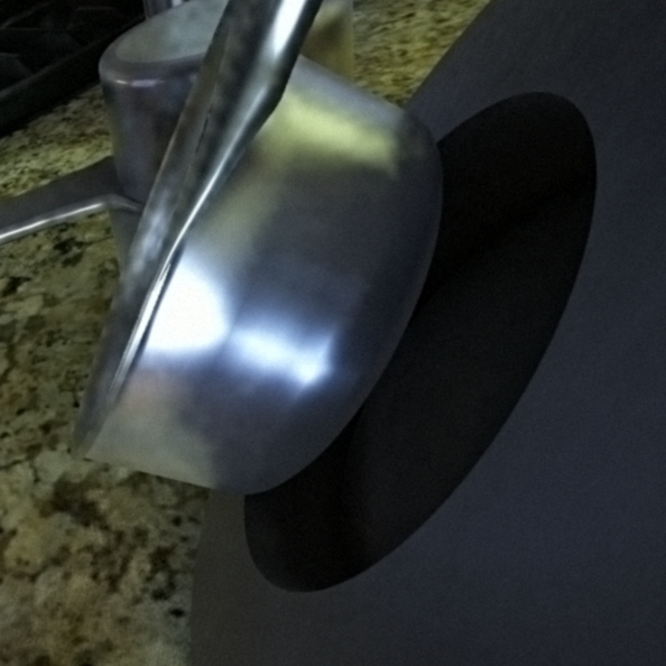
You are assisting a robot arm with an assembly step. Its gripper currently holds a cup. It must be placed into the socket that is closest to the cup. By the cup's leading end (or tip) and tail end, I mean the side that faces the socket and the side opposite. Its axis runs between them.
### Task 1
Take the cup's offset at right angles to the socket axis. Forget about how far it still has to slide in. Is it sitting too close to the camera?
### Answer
No

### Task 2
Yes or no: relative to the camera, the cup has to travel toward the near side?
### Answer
Yes

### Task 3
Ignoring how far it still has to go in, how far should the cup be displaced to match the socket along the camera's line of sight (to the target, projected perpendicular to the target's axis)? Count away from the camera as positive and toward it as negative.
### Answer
-8.2 mm

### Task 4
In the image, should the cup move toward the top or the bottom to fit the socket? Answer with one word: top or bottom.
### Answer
bottom

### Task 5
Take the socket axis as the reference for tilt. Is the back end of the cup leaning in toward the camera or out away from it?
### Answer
toward

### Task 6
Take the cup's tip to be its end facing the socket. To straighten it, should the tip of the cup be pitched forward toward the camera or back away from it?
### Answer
The tip should be pitched forward toward the camera.
